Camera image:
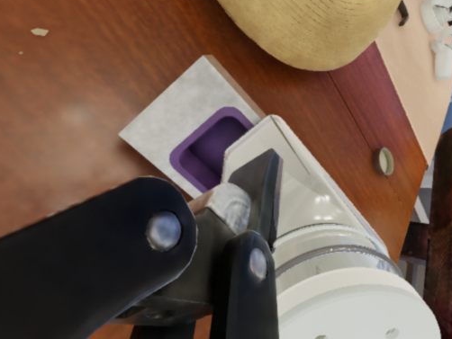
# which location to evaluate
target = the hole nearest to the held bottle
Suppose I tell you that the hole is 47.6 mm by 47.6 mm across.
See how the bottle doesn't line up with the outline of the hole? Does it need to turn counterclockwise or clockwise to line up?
counterclockwise
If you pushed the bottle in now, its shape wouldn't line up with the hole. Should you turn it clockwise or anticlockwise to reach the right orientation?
Turn it anticlockwise.
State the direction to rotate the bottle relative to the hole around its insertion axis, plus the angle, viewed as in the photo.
counterclockwise, 2.0°
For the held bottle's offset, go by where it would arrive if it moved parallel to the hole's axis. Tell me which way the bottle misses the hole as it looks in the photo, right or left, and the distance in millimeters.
Right, 25 millimeters
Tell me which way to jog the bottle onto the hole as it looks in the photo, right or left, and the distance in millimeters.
Left, 25 millimeters
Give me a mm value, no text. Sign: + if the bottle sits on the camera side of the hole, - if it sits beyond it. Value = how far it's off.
6
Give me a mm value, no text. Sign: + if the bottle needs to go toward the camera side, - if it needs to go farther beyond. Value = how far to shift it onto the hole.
-6
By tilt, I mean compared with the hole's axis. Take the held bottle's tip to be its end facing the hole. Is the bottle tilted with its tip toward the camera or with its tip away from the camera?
It's tilted 2.5° with its tip away from the camera.
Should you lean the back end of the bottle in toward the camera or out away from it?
away
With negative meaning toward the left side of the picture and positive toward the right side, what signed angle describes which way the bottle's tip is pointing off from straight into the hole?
-3.3°
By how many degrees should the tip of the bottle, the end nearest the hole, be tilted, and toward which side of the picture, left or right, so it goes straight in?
3.3° to the right
